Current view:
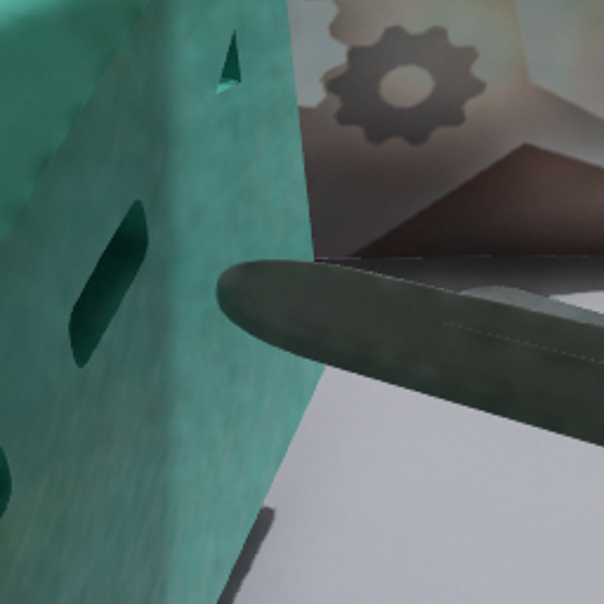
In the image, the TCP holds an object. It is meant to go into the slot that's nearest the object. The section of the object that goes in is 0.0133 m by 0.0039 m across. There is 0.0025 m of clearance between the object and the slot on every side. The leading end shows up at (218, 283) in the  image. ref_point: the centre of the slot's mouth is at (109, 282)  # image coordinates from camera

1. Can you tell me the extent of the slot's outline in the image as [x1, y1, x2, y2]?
[68, 199, 148, 367]
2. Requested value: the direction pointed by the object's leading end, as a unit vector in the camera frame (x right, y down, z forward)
[-0.87, -0.21, 0.44]
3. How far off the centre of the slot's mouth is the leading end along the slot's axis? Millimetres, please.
12.6 mm
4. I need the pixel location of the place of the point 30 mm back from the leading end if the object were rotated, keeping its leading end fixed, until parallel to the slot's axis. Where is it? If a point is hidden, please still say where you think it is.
(537, 357)
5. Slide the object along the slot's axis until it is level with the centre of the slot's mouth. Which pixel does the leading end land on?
(96, 255)
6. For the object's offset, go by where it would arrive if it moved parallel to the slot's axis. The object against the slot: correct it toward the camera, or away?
away
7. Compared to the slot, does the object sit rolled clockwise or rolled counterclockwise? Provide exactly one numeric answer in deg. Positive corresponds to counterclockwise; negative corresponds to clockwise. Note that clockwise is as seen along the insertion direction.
-15
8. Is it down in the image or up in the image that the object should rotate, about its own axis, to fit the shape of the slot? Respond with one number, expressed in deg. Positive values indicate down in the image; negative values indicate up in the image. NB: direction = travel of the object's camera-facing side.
15
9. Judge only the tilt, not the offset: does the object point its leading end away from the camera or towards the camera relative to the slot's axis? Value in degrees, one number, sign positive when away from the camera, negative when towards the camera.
-1
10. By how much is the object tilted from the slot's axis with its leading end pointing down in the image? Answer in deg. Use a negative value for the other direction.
-2
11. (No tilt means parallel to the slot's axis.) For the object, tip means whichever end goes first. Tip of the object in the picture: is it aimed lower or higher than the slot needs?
higher
